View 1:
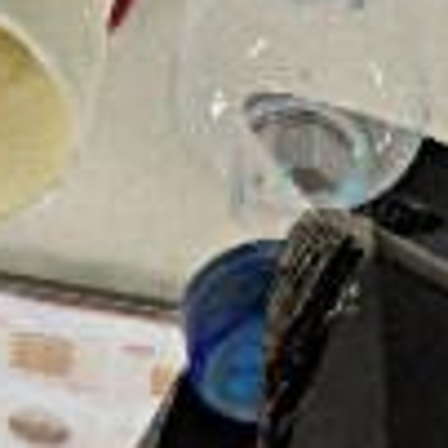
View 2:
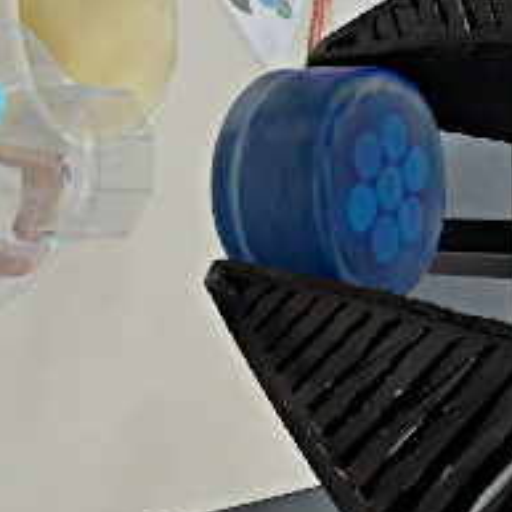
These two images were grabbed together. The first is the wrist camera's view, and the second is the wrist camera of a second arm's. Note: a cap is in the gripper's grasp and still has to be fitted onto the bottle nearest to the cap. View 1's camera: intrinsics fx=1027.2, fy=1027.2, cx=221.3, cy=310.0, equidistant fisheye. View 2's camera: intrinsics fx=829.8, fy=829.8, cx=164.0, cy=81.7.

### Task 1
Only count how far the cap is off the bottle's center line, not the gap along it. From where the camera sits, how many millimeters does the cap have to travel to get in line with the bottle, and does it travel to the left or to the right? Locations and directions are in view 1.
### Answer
3.3 mm, to the right
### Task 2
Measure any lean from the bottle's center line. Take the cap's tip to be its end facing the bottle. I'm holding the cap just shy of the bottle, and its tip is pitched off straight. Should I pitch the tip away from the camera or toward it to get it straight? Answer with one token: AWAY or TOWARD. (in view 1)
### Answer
TOWARD
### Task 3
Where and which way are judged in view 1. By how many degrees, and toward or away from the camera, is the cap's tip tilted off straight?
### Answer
3 degrees, away from the camera.
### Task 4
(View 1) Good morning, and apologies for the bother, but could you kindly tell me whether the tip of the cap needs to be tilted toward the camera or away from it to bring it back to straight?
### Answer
Toward
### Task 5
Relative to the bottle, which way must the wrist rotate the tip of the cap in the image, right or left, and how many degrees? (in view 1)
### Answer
Right, 12 degrees
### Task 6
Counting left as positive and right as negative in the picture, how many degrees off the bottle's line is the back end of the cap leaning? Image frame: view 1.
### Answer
-12°
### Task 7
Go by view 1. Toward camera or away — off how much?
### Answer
2.2 mm toward the camera.
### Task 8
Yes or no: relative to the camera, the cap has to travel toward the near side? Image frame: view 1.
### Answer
No
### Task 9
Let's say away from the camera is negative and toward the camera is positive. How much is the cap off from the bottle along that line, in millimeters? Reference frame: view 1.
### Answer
+2.2 mm
